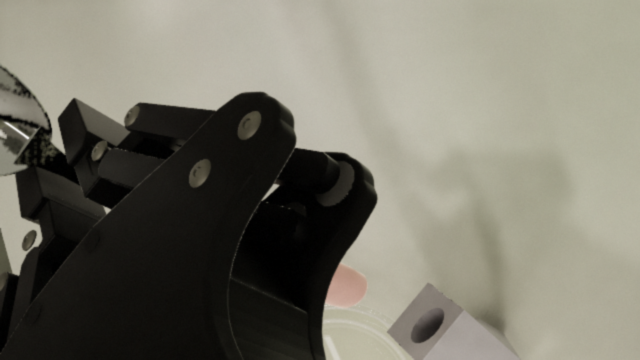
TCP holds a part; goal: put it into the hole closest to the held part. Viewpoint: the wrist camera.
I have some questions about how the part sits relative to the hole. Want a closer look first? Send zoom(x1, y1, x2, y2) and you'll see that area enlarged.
zoom(290, 190, 460, 360)
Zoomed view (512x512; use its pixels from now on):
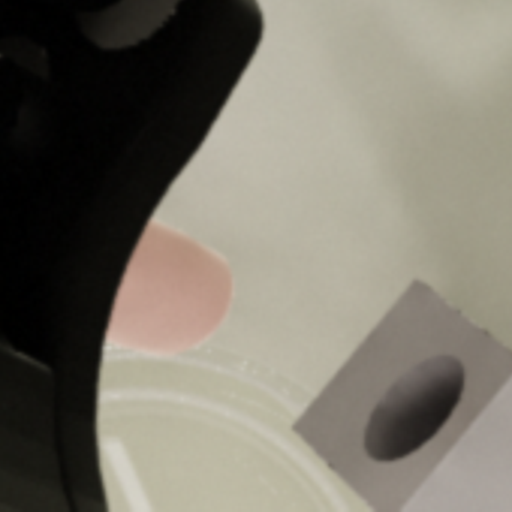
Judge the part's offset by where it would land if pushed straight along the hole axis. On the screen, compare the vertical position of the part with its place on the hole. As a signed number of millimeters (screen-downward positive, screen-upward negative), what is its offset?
+6.8 mm
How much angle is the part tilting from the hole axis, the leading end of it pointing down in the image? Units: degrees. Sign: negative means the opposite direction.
-8
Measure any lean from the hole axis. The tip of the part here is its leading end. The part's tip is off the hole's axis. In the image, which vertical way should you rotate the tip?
Down
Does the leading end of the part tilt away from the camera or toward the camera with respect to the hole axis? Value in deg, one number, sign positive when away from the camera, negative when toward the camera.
20
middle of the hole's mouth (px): (414, 408)
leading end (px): (209, 313)
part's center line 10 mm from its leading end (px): (162, 293)
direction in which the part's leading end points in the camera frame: [0.57, 0.36, 0.74]
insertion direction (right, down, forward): [0.67, 0.59, 0.45]
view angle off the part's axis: 35°
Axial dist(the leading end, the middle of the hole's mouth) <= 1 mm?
no
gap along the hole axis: 35.4 mm
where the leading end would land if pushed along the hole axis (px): (388, 457)
